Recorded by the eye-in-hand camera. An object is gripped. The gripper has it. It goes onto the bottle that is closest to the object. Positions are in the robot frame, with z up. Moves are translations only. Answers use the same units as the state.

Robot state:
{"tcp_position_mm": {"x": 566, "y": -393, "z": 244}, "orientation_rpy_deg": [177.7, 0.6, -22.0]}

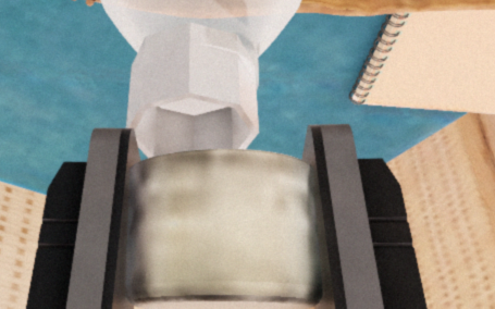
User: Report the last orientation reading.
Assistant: [177.7, 0.6, -22.0]
